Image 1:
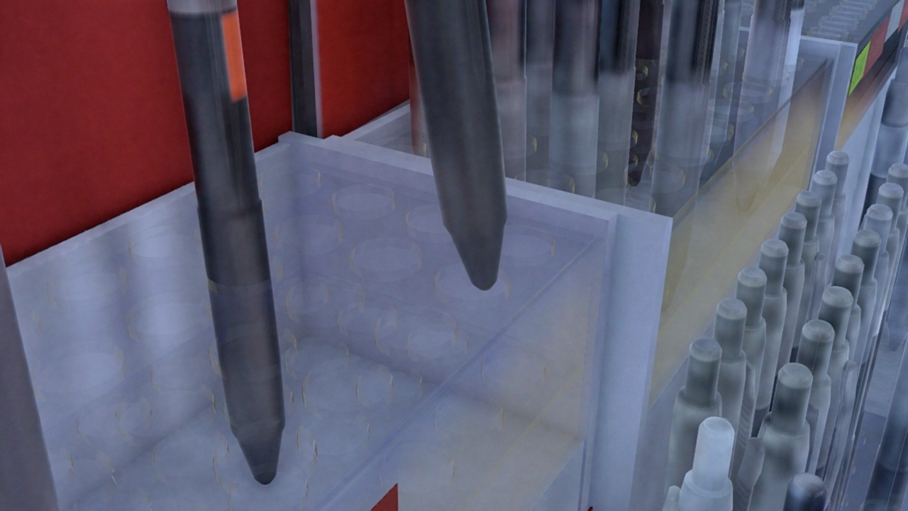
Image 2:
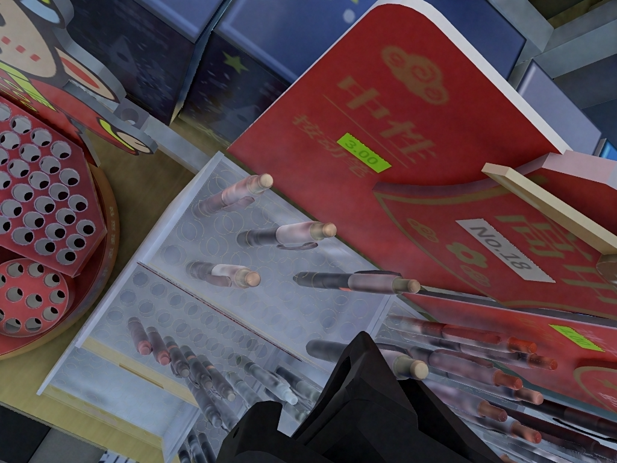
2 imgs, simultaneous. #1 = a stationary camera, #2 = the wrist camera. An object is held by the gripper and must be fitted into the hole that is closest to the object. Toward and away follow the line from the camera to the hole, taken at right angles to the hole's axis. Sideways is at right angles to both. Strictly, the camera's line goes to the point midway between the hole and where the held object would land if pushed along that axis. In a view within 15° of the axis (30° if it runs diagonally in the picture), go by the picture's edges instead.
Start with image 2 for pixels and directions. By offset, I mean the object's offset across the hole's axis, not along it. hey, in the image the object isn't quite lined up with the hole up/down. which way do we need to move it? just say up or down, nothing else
up
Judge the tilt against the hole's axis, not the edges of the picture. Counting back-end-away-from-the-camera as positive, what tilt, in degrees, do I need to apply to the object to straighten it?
10 degrees
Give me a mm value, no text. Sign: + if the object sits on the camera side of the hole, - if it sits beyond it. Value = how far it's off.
4
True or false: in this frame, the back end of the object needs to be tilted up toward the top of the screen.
False
